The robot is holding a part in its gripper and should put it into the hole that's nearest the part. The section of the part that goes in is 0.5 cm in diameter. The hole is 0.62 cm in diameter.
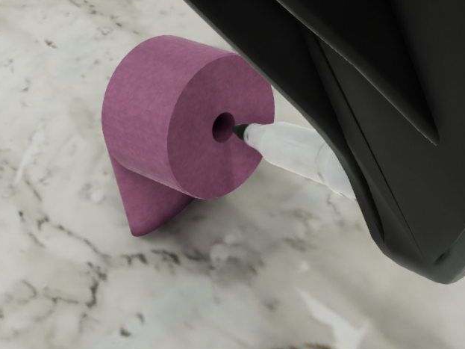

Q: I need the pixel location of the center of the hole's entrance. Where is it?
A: [223, 127]
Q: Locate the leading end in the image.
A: [234, 128]
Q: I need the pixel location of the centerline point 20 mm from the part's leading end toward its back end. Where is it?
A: [291, 147]
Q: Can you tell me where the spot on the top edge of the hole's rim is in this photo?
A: [228, 112]
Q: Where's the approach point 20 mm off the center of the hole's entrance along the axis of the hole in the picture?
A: [297, 153]
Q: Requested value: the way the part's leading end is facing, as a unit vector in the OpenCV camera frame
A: [-0.57, -0.12, 0.82]
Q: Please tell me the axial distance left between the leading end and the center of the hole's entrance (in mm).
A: 2.7
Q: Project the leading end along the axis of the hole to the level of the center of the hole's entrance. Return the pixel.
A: [224, 125]
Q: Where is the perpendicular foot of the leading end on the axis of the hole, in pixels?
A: [233, 130]
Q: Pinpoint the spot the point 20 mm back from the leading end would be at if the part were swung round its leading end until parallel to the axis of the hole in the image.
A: [309, 155]
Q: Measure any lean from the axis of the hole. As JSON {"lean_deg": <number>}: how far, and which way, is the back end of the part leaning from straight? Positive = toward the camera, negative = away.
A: {"lean_deg": 14}
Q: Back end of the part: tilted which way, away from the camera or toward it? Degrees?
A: Toward the camera, 14°
